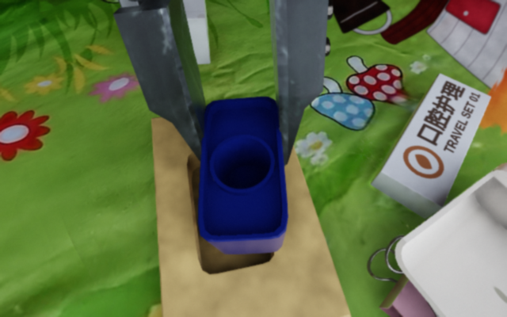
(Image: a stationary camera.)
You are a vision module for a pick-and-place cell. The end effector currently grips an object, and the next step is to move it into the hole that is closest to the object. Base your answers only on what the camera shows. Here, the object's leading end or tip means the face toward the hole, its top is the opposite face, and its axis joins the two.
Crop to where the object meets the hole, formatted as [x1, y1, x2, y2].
[120, 37, 400, 317]
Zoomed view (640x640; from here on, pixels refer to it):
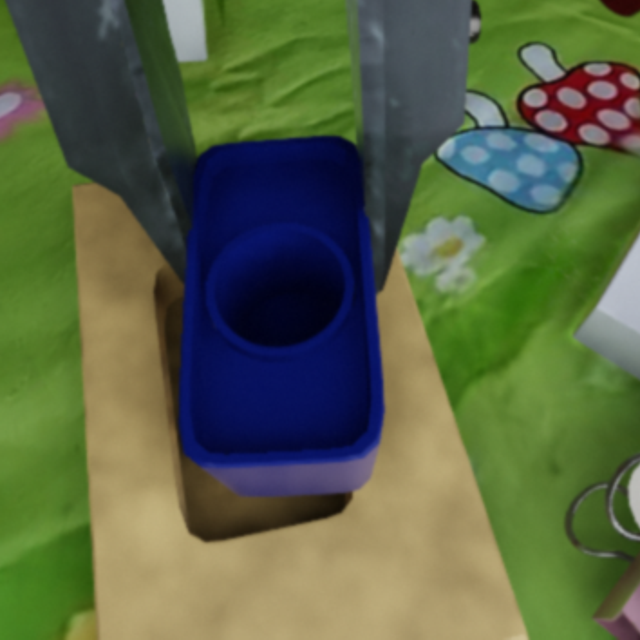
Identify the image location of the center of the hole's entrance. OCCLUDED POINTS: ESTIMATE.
x=246, y=375
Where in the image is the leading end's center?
x=295, y=351
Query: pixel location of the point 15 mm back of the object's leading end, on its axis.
x=285, y=312
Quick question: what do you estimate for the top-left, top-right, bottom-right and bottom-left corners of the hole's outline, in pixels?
x=149, y=263, x=295, y=239, x=363, y=510, x=183, y=549
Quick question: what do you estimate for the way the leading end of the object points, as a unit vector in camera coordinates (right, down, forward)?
[0.08, 0.47, 0.88]
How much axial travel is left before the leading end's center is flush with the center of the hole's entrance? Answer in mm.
3.4 mm
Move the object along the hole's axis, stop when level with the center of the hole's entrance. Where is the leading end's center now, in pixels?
x=294, y=360
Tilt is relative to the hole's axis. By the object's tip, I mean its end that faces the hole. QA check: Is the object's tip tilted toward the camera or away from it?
The tip is tilted 3° away from the camera.
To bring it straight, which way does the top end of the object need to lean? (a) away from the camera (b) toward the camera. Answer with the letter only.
a
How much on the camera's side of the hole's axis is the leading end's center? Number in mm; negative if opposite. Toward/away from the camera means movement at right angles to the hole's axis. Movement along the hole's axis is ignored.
-2.5
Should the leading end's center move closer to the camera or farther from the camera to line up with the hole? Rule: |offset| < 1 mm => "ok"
closer
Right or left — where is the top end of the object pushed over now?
It is pushed over to the left.
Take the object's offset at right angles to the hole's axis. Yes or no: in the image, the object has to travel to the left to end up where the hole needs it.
Yes
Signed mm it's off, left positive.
-8.1 mm
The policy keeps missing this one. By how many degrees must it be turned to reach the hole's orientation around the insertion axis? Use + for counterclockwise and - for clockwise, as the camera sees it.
10°
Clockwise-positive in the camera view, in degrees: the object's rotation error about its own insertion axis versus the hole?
10°
